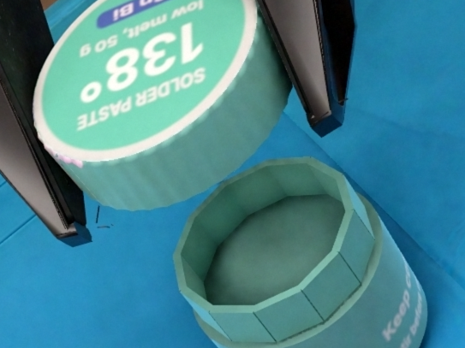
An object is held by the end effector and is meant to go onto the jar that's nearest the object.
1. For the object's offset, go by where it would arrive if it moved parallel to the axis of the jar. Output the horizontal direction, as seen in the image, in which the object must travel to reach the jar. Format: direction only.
left
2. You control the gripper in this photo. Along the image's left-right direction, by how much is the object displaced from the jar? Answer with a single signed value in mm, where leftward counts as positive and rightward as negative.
-1 mm
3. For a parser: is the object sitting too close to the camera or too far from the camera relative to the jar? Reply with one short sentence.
It is too close to the camera.
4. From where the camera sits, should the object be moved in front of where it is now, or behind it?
behind
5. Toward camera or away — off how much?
2 mm toward the camera.
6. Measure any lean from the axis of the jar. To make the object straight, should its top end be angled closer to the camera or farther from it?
It should be angled farther from the camera.
